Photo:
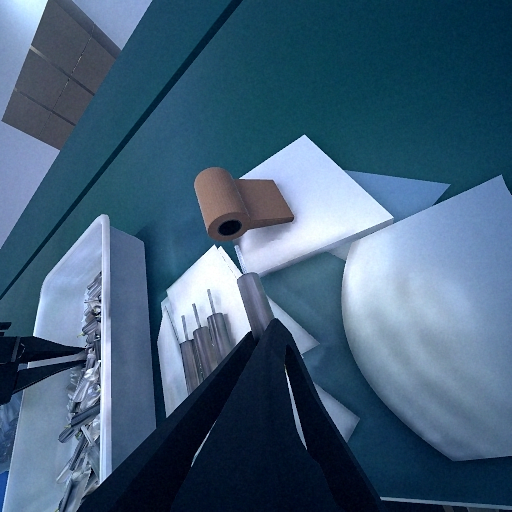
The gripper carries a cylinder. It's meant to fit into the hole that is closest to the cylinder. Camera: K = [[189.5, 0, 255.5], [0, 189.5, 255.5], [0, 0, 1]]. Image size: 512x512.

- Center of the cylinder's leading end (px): (236, 246)
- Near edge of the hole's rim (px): (227, 221)
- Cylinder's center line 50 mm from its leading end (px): (259, 313)
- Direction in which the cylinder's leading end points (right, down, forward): [-0.32, -0.79, 0.52]
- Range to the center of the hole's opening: 14.2 cm
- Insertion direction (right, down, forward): [-0.34, -0.83, 0.44]
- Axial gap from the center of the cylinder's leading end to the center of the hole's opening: 15 mm
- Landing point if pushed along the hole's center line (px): (230, 229)
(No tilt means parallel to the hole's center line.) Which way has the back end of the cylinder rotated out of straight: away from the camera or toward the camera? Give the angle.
Toward the camera, 5°
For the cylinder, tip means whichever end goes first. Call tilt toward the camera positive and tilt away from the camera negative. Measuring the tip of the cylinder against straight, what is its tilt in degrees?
-5°
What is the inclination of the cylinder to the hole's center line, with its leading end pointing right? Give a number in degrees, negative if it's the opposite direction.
1
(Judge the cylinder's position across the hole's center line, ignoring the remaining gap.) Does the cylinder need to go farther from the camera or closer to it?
Closer to the camera, by 2 mm.
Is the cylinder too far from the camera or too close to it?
Too far from the camera, by 2 mm.
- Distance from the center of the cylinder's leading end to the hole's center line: 2 mm
